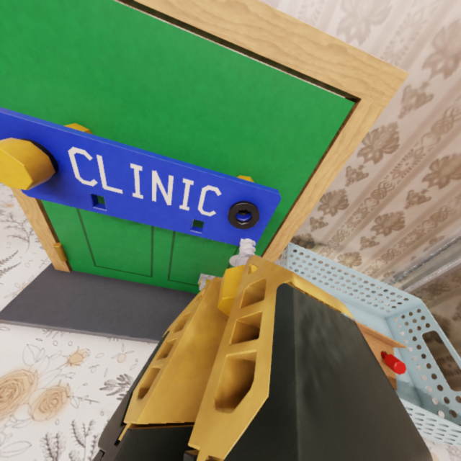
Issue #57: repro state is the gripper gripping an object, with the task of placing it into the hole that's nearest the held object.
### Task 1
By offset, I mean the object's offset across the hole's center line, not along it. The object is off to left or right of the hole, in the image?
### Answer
Right
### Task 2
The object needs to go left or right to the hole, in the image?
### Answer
Left
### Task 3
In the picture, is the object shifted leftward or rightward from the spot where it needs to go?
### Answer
It's shifted rightward.
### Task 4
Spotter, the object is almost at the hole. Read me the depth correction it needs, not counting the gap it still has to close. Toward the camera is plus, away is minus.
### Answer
+3 mm
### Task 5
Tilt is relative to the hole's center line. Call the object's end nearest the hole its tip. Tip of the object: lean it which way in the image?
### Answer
Left
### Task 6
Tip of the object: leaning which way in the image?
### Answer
Right
